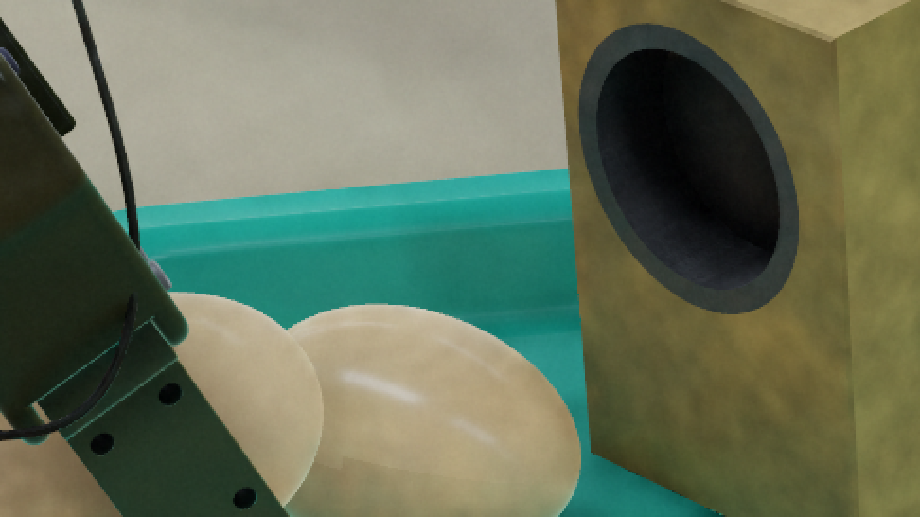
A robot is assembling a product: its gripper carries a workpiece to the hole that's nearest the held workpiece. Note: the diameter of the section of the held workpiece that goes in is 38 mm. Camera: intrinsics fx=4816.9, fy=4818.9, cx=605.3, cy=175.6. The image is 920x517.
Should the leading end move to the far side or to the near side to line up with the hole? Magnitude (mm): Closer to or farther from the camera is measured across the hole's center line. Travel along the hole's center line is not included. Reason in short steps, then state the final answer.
Leading end at (315, 380), hole at (686, 169)
Gap along the axis ≈ 76.6 mm
Pushed straight in, it lands at (665, 198)
Its miss has a component of 31.7 px to the far side
Scale that way ≈ 3.68 px/mm
Offset = 31.7 / 3.68 = 8.6 mm
So: 8.6 mm to the near side

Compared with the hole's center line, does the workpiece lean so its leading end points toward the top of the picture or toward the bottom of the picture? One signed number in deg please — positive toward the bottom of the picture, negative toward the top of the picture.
9

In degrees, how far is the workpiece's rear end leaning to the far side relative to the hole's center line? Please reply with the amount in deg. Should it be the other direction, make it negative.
19
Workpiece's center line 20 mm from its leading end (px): (194, 419)
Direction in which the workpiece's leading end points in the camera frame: [0.91, -0.29, 0.30]
